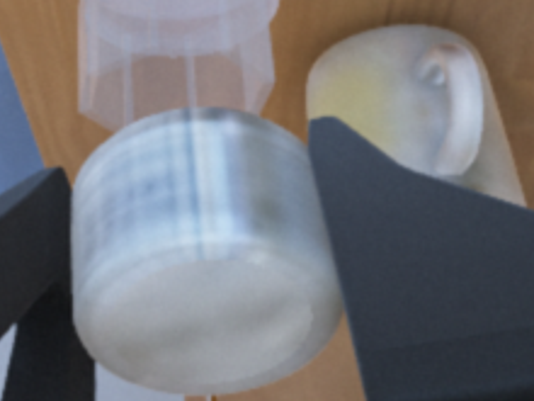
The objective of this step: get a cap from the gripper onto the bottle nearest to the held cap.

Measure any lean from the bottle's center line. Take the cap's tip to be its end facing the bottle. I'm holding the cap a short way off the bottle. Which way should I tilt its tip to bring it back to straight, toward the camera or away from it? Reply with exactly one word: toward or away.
toward
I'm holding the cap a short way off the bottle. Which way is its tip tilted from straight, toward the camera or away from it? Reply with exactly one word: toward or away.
away
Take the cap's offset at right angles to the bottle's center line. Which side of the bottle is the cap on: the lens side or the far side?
the far side
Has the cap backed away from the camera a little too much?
Yes
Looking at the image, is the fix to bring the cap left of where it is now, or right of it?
The fix is to bring it left.
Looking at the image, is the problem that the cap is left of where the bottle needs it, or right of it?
It's right of it.
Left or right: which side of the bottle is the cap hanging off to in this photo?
right
